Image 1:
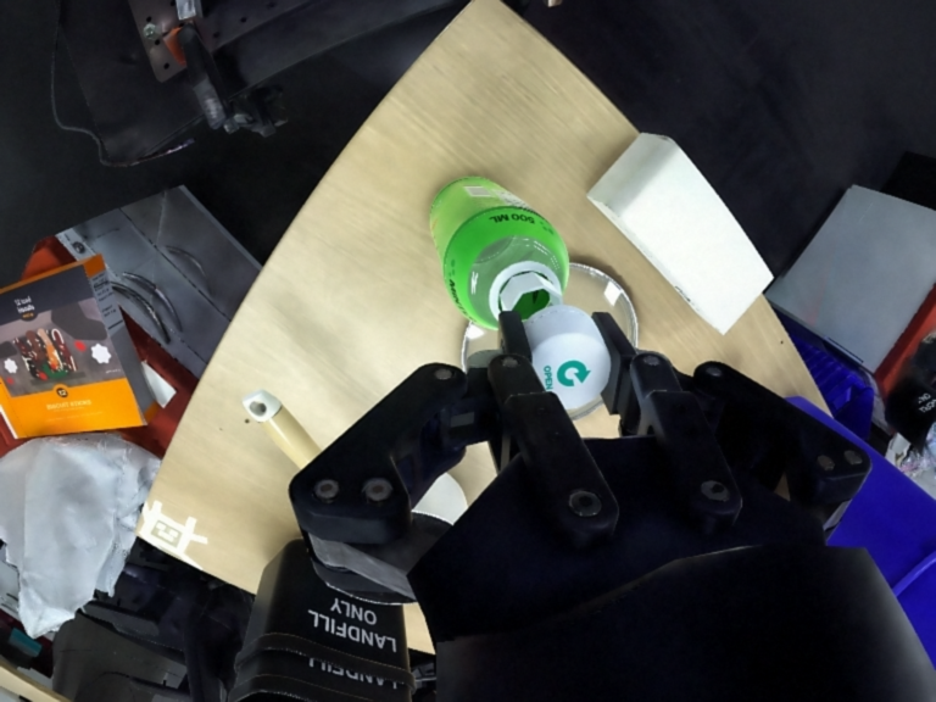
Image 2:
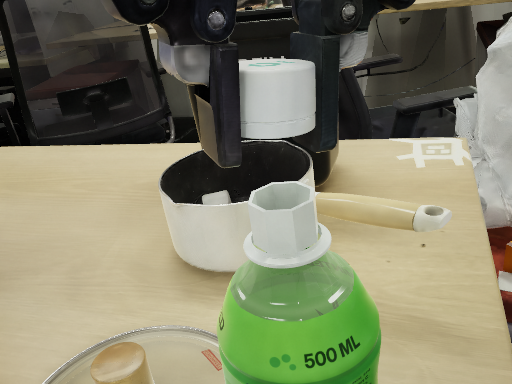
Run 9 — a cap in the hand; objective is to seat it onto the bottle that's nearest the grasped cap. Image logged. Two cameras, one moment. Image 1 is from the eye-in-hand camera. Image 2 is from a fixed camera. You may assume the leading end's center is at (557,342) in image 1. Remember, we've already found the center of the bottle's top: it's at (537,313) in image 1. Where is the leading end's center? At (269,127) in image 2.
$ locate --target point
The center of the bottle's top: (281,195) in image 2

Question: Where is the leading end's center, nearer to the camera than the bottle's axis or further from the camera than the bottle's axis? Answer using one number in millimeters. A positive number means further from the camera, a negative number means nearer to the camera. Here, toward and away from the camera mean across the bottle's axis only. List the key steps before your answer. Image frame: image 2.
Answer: Image 2: leading end at (269,127), bottle at (281,195)
Image 1: leading end at (557,342), bottle at (537,313)
Let g be the gap along the axis, d the offset away from image 2's camera, and s the offset to the right in image 2
s ≈ -0.9 mm
In image 2 it looks 22.7 mm out along the axis: 0.89 g + 0.45 d = 22.7
In image 1 it looks 0.5 mm across the axis (right is positive): -0.84 d - 0.54 s = 0.5
Solving: g = 25.5 mm, d = 0.0 mm
Answer: 0.0

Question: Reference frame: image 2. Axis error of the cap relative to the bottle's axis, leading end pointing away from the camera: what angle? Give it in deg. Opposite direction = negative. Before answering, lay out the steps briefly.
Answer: If it were straight, the cap would be seen about 71° from end-on
It's seen about 77° from end-on
Its back end leans 77 - 71 = 6° further from the camera, so its leading end points nearer to the camera
Answer: -6

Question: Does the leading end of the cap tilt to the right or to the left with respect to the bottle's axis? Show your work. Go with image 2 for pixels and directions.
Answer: Leading end at (269,127)
20 mm back along its center line: (268,65)
If it were straight, that would be at (262,67)
The difference has a component of 6.1 px to the right
At about 3.18 px/mm, that's 6.1 / 3.18 = 1.9 mm
Its back end leans asin(1.9 / 20) = 5° that way, so its leading end points to the left
Answer: left
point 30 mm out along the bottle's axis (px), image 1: (559,347)
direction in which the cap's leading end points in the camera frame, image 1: [0.00, -0.50, 0.86]
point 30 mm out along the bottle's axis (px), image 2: (271,114)
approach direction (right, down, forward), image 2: [0.13, 0.89, 0.44]
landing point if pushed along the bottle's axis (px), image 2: (278,196)
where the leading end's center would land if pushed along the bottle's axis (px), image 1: (539,314)

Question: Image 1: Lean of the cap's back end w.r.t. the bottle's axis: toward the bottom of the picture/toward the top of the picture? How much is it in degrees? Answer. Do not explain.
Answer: down, 3 degrees

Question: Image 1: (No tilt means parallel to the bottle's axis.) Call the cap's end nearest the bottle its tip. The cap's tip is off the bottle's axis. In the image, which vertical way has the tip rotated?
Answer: Up
